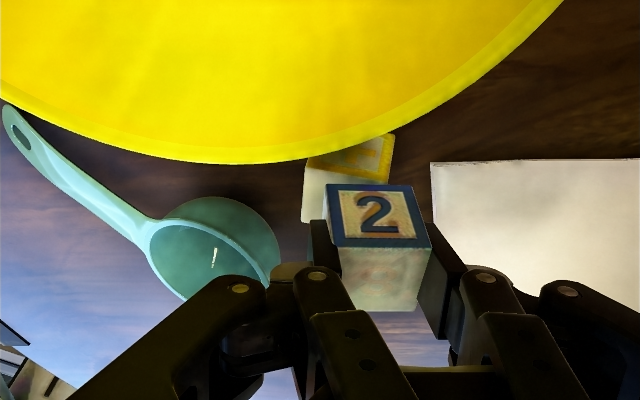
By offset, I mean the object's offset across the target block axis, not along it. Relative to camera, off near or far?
Near
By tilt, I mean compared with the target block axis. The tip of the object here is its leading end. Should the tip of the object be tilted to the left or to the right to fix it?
The tip should be tilted to the right.
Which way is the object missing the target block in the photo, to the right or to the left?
It's missing it to the right.
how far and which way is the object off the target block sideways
9 mm right
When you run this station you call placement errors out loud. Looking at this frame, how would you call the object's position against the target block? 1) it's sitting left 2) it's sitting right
2
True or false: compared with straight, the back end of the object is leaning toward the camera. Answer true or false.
true
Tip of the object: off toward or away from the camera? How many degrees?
Away, 6.1°
